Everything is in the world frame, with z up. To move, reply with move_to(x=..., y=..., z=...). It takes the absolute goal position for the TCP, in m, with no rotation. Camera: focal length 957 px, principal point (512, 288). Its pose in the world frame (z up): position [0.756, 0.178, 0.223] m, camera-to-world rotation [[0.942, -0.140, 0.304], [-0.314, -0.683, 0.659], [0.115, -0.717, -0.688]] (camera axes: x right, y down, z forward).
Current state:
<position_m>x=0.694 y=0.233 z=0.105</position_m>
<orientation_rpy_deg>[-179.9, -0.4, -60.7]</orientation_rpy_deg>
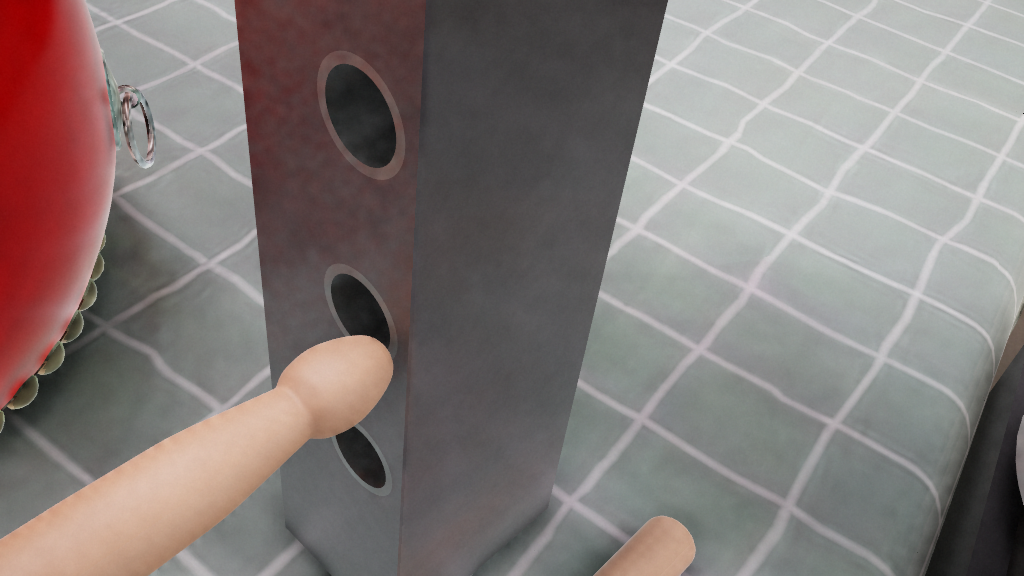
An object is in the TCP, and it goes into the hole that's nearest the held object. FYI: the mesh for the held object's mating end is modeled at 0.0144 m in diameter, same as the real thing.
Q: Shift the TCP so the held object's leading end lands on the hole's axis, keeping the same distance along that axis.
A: move_to(x=0.690, y=0.241, z=0.105)
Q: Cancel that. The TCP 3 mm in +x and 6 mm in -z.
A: move_to(x=0.697, y=0.233, z=0.099)
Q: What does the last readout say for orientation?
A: [-179.9, -0.4, -60.7]
